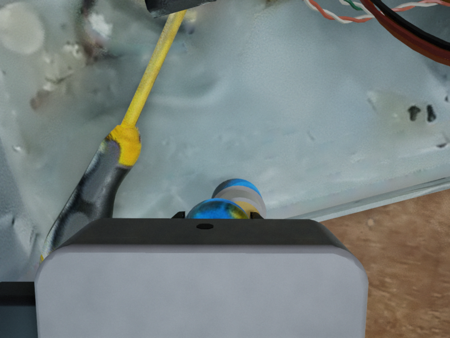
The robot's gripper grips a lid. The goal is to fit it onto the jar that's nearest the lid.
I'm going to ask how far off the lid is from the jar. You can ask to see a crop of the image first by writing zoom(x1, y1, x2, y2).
zoom(150, 160, 320, 330)
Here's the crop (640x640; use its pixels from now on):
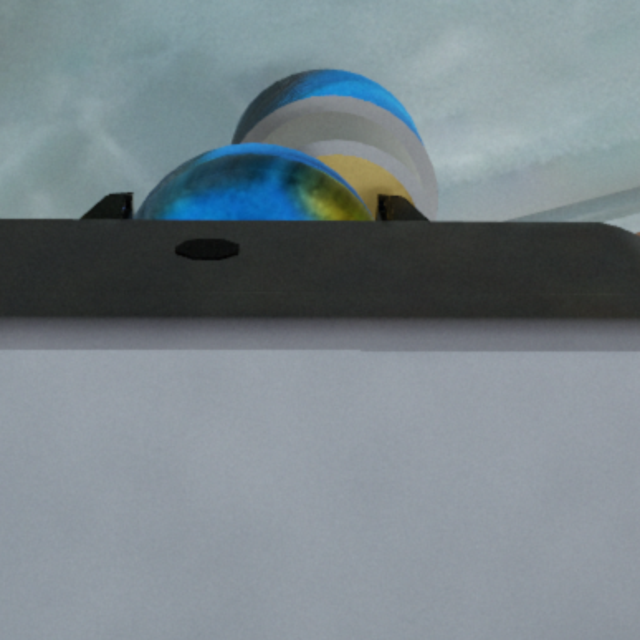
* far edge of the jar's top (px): (340, 333)

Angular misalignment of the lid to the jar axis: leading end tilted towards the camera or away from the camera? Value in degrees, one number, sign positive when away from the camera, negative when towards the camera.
+9.1

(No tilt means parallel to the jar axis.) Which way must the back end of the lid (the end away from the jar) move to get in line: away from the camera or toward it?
Away from the camera

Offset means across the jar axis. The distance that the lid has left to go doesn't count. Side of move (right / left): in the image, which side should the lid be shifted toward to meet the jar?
Right

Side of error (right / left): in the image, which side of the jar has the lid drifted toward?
Left
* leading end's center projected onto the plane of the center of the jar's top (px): (254, 244)

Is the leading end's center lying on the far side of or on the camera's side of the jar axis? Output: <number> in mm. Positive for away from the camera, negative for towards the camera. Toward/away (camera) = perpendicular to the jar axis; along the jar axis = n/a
+0.4
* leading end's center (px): (253, 274)
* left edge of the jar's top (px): (234, 242)

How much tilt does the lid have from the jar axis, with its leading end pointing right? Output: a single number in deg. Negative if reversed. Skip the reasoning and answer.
-1.2
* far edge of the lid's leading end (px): (260, 406)
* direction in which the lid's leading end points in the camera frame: [-0.02, -0.01, 1.00]
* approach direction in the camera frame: [-0.01, -0.17, 0.99]
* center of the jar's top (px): (335, 237)
